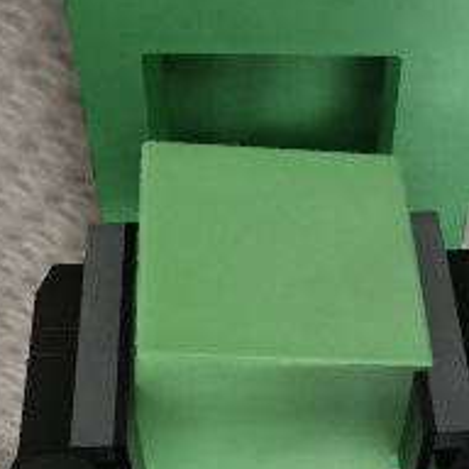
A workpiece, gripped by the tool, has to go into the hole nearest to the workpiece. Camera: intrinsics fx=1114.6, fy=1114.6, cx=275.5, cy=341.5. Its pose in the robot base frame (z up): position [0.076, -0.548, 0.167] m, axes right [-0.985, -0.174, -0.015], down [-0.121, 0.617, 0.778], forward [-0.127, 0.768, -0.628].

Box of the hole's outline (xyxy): [140, 52, 402, 239]
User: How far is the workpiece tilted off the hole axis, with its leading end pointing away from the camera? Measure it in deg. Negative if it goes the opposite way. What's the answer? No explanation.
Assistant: -3
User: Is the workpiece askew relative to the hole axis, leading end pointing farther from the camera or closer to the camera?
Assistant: Closer
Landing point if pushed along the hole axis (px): (260, 165)
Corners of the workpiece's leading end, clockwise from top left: (142, 137), (401, 153), (353, 308), (134, 300)
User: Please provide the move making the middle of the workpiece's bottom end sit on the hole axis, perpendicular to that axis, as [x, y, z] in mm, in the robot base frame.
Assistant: [-1.3, -2.8, 0.0]
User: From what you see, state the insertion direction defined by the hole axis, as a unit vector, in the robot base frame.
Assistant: [0.00, 0.00, -1.00]
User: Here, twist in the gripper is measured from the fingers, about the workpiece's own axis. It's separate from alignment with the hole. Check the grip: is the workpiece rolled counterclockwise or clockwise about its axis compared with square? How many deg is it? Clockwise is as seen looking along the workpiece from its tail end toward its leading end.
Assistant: Clockwise, 7 degrees
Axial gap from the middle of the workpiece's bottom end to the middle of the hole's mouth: 1.5 cm
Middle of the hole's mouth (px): (271, 153)
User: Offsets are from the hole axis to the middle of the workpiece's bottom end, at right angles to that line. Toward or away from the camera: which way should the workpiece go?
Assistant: Toward the camera
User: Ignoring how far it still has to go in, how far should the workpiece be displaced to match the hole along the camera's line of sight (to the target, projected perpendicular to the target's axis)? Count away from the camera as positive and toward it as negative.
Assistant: -3 mm
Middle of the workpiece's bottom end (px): (258, 231)
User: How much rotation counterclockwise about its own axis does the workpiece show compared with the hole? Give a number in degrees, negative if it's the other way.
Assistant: -7
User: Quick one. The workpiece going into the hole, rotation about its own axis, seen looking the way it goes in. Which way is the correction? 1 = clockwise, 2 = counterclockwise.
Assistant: 2
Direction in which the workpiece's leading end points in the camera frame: [-0.05, -0.81, 0.58]
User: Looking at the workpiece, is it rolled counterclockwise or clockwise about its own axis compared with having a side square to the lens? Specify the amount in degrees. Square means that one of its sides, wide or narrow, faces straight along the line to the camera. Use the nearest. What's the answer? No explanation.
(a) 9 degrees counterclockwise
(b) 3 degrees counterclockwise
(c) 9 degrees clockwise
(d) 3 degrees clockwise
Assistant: c
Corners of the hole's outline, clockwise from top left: (140, 52), (402, 55), (382, 239), (161, 236)
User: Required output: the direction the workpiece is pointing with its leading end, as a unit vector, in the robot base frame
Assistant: [0.07, -0.05, -1.00]
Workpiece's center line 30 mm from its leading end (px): (267, 399)
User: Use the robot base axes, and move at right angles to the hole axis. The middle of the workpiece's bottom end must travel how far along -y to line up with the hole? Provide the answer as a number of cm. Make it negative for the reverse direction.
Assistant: 0.3
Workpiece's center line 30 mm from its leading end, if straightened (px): (253, 392)
